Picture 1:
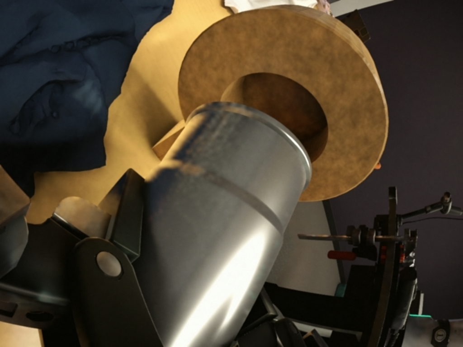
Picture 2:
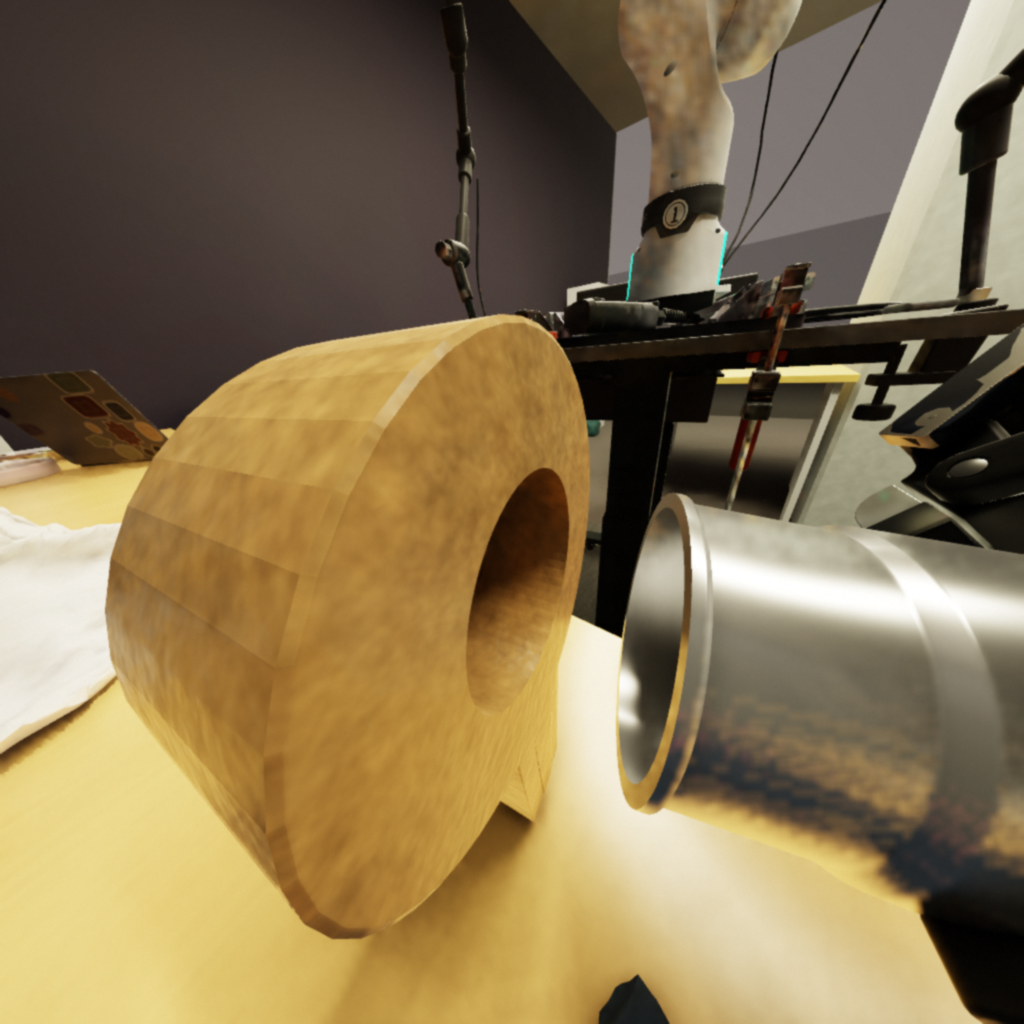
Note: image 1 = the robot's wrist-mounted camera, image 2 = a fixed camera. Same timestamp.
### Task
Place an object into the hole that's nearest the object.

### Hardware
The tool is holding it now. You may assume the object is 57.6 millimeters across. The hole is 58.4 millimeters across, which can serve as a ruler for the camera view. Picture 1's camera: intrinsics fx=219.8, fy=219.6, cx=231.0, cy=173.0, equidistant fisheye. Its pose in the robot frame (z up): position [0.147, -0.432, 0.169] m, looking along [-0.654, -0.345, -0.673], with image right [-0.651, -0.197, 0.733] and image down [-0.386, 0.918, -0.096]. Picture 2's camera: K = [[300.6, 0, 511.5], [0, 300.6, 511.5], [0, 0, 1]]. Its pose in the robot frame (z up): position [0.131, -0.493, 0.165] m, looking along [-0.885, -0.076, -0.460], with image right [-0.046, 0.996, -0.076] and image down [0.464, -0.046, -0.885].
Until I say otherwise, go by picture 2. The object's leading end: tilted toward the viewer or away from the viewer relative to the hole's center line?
Toward

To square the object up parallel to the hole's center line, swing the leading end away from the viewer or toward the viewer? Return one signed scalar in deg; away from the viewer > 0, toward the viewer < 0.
10

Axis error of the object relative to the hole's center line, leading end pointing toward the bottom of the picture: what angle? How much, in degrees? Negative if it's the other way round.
1

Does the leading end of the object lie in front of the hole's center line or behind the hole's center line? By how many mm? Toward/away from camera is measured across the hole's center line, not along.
In front, 0.4 mm
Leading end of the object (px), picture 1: (244, 156)
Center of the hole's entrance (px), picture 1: (270, 127)
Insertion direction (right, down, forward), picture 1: [0.45, -0.68, 0.58]
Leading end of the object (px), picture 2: (642, 627)
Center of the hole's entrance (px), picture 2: (534, 584)
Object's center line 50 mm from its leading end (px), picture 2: (963, 713)
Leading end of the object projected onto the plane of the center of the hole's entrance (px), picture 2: (530, 595)
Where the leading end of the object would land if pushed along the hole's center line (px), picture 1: (265, 124)

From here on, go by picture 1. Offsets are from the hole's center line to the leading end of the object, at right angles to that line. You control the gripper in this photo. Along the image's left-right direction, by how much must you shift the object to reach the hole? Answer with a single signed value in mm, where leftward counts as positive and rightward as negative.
-2.7 mm

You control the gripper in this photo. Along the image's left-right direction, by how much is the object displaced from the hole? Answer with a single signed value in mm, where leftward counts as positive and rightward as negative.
+2.7 mm
